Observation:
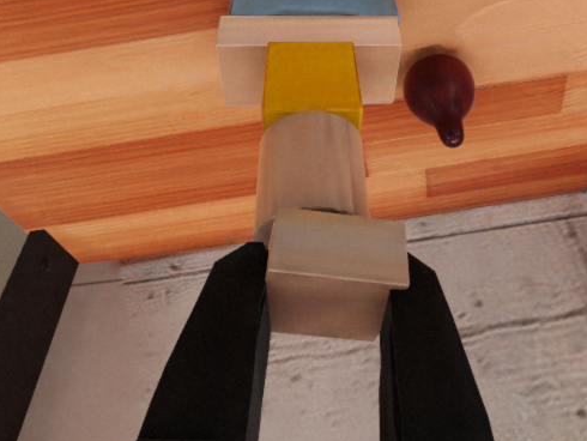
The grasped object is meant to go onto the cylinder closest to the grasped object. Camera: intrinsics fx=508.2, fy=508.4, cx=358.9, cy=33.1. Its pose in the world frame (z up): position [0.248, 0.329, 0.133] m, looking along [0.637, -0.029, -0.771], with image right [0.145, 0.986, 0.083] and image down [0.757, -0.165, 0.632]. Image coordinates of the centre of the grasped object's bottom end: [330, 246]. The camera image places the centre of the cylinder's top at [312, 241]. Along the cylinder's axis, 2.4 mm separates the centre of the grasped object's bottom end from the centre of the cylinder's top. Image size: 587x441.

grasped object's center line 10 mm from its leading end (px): [328, 288]
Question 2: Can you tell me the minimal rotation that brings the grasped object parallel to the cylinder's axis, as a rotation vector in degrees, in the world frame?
[-5, 1, 0]
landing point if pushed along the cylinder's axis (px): [330, 237]
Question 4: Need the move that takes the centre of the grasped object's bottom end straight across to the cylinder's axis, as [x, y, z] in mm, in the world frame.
[0.8, -4.4, 0.0]
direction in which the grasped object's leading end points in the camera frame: [0.00, -0.63, 0.78]
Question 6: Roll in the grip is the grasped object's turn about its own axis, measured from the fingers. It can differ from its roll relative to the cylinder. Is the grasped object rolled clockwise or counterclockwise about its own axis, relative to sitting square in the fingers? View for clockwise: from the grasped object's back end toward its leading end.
clockwise
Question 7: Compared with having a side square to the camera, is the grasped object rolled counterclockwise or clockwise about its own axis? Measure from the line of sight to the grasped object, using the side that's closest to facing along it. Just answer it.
clockwise
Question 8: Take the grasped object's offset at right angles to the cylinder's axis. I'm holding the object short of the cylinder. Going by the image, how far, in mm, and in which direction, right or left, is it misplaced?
4.2 mm, right
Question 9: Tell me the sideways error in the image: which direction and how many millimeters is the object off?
Right, 4.2 mm
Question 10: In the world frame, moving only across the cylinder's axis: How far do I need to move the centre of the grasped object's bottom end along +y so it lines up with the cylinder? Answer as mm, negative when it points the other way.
-4.4
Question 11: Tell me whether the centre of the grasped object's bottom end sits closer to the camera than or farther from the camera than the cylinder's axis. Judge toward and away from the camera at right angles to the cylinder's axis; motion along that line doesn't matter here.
closer
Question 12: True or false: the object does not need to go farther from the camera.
False
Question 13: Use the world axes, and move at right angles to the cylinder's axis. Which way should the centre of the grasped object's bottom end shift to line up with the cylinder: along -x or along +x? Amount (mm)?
0.8 mm +x
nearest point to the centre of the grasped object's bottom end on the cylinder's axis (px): [313, 250]
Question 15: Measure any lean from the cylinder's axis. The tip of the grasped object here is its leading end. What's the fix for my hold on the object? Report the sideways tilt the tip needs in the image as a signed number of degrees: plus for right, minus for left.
-5°
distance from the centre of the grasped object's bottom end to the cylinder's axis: 4.5 mm
